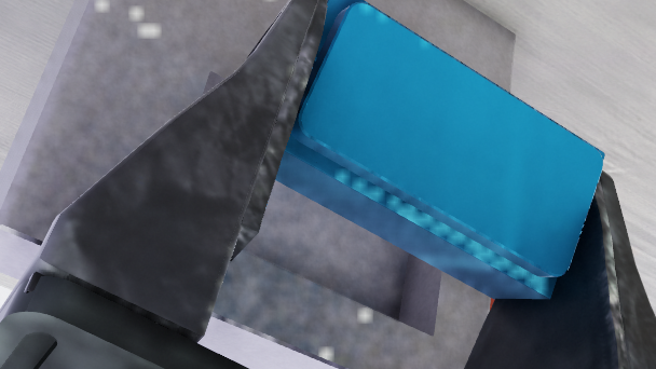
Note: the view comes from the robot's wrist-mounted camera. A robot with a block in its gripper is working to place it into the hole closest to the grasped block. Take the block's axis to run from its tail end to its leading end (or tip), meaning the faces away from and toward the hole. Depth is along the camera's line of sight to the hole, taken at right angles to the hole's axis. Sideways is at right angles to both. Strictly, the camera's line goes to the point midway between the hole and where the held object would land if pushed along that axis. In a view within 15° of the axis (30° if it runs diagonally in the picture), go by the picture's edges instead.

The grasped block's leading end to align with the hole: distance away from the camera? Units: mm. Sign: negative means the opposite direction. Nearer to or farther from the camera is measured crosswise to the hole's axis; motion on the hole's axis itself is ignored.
-2.3
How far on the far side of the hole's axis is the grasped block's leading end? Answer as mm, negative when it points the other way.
2.3
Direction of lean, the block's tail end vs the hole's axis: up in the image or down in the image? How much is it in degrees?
down, 7 deg
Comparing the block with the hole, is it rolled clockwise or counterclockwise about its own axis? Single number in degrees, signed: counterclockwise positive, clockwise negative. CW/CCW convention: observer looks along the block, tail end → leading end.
-4
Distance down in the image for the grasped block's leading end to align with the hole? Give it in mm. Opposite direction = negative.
0.5
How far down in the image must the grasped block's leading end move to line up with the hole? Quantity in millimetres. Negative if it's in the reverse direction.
0.5
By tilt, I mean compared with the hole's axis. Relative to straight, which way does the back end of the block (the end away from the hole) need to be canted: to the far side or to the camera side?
Far side
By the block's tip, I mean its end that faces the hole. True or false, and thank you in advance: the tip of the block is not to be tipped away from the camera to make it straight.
True
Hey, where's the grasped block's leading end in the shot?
[400, 160]
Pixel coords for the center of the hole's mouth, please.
[324, 206]
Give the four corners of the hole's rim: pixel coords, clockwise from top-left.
[210, 70], [451, 199], [433, 336], [164, 214]
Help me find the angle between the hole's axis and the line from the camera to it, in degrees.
39 deg
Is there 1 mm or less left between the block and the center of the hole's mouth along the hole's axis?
no
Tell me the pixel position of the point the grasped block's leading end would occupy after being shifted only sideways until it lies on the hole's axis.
[393, 166]
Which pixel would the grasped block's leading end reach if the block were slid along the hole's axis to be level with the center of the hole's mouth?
[330, 200]
